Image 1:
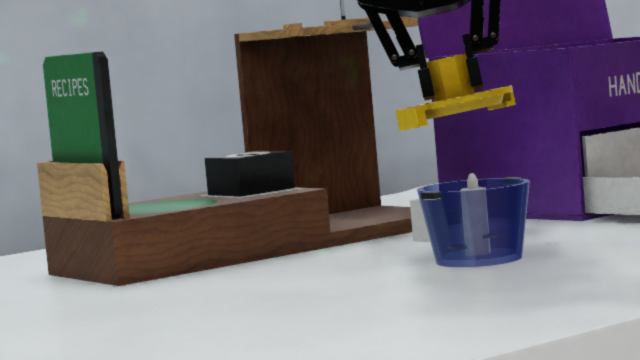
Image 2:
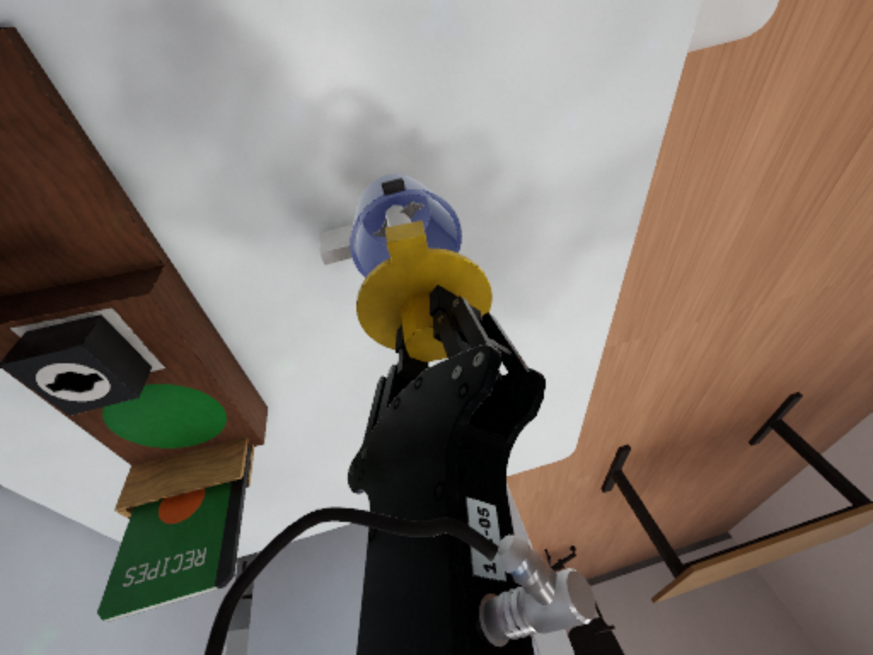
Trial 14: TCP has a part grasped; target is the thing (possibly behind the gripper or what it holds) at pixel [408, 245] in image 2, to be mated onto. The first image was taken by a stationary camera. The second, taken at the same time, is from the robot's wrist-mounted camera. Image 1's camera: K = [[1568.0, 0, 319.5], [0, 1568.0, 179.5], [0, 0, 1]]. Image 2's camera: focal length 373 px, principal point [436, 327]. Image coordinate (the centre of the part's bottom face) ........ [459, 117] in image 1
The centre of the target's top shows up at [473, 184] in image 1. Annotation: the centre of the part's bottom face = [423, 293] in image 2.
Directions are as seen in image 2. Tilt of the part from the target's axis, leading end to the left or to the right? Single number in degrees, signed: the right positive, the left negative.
7
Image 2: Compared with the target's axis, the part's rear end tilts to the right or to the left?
Left
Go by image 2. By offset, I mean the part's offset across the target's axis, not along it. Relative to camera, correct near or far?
Near
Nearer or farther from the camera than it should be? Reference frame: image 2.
farther
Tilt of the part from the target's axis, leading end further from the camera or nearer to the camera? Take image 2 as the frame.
Nearer
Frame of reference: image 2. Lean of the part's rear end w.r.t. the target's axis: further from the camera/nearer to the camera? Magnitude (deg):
Further, 3°
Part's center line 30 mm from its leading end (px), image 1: [448, 68]
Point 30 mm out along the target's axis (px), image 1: [469, 134]
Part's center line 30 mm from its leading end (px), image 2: [430, 335]
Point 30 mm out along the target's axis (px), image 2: [418, 272]
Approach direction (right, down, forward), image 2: [-0.24, -0.65, 0.72]
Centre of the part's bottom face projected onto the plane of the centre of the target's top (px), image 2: [408, 254]
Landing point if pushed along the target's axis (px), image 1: [464, 186]
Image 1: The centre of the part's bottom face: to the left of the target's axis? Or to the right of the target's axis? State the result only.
Left
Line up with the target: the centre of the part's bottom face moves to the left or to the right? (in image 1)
Right
